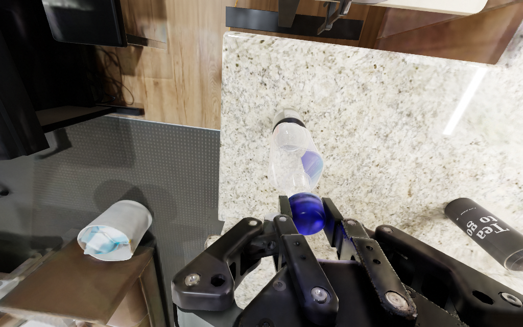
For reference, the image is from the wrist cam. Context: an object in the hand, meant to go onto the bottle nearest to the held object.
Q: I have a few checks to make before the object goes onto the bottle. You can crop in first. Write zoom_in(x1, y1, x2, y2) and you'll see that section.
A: zoom_in(260, 140, 360, 240)
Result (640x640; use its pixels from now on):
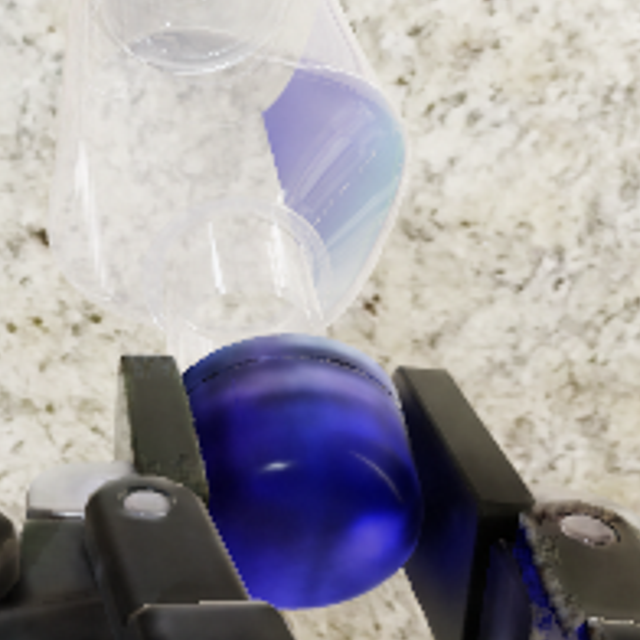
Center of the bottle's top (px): (246, 348)
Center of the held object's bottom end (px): (278, 418)
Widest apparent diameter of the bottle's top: 163 px
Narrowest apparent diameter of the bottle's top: 132 px
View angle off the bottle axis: 35.1 degrees
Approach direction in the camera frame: [0.07, -0.44, 0.90]
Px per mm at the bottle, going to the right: 6.4
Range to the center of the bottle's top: 20.8 cm
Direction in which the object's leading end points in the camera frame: [0.04, -0.57, 0.82]
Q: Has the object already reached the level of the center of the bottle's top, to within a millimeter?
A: No
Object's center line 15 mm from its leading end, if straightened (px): (293, 497)
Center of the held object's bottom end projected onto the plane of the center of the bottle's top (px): (252, 280)
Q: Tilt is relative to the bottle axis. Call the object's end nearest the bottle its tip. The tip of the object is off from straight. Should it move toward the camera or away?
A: away
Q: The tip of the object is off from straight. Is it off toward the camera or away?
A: toward
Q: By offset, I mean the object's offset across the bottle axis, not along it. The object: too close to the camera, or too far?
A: Too close
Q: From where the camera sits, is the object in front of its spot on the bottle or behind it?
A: in front
